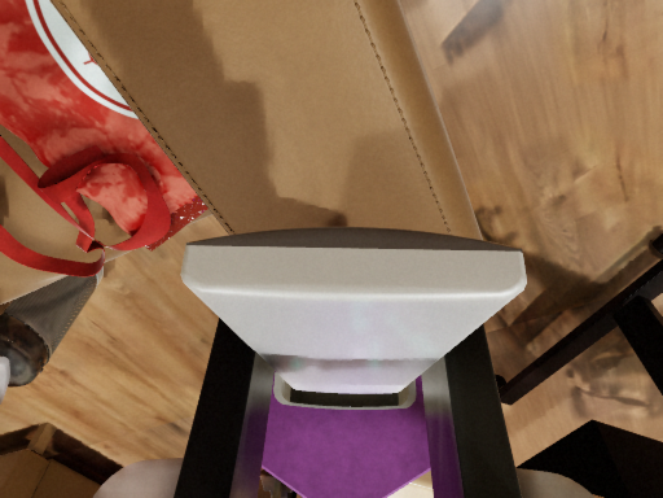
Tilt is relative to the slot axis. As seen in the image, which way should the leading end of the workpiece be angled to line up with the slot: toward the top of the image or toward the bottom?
bottom

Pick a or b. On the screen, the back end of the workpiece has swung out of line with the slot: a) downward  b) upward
a

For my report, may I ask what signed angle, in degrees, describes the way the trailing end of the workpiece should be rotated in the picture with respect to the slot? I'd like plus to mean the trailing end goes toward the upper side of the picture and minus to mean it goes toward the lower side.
+3°
